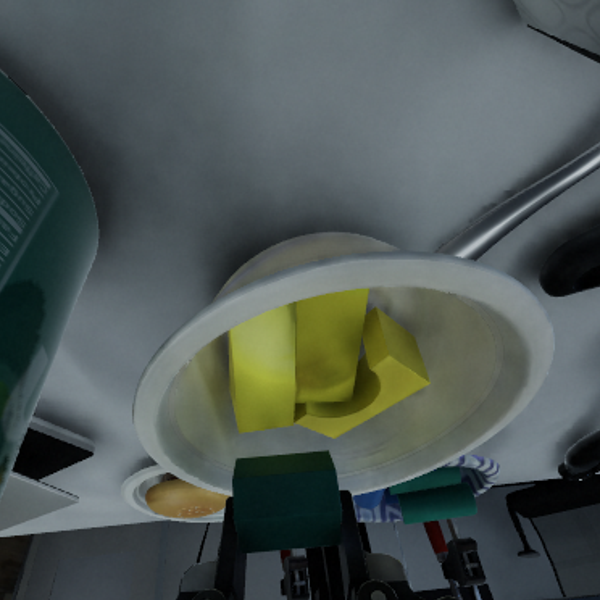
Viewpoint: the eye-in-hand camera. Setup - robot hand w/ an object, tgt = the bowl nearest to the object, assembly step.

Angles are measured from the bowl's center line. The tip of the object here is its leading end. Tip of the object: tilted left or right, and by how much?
Right by 1.5°
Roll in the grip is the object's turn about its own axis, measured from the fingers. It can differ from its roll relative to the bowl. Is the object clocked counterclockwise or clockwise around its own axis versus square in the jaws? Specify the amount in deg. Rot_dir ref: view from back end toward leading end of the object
Clockwise, 1.8°
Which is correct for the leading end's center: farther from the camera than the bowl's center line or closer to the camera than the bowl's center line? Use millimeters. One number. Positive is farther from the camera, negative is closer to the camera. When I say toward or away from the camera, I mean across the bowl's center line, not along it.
8.9
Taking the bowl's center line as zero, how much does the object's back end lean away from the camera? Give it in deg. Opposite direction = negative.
9.9
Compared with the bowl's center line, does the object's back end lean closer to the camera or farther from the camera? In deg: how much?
Farther, 9.9°
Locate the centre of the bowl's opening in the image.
[334, 437]
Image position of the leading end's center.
[283, 459]
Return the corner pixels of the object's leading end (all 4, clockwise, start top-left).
[235, 457], [329, 449], [325, 460], [241, 468]
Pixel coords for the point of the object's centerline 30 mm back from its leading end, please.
[289, 528]
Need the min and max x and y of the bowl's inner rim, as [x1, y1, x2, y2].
[158, 289, 527, 495]
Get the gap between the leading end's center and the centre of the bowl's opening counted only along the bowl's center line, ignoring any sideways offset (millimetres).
2.3 mm
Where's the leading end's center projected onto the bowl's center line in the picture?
[335, 442]
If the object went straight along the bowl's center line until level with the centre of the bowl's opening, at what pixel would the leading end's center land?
[282, 454]
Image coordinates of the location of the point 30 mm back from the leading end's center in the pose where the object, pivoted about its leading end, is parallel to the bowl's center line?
[289, 526]
